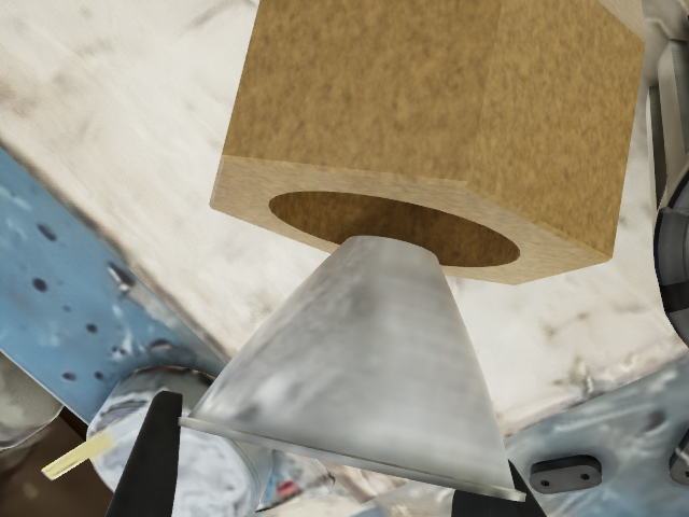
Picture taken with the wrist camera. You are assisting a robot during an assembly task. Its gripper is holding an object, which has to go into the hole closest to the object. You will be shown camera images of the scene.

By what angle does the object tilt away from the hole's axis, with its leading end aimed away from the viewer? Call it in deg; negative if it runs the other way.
2
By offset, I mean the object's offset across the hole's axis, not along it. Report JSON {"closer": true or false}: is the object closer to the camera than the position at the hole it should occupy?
{"closer": false}
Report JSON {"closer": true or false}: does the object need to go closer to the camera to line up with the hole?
{"closer": true}
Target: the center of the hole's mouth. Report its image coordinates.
(392,233)
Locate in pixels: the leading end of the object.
(391,250)
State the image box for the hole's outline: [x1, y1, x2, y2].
[268, 191, 520, 267]
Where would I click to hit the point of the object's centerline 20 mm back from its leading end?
(363,383)
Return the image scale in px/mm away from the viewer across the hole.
1.5
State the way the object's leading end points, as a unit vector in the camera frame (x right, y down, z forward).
[0.21, -0.95, 0.21]
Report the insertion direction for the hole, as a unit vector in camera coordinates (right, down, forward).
[0.21, -0.96, 0.18]
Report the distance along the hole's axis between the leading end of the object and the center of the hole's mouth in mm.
2.2 mm
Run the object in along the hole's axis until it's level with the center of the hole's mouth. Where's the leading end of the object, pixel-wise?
(394,235)
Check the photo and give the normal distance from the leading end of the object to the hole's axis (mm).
1.6
